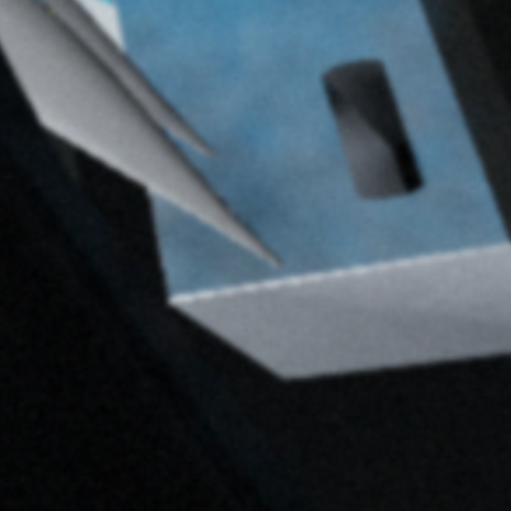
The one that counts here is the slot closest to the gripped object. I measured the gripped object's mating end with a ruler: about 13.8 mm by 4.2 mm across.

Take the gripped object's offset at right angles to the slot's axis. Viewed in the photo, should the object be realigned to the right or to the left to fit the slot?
Right
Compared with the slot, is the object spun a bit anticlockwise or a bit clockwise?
anticlockwise
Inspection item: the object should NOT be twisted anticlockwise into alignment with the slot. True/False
True
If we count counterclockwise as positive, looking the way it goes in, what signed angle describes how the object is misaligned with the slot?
17.8°
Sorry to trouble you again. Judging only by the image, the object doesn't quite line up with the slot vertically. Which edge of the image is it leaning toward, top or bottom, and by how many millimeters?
Bottom, 10.1 mm
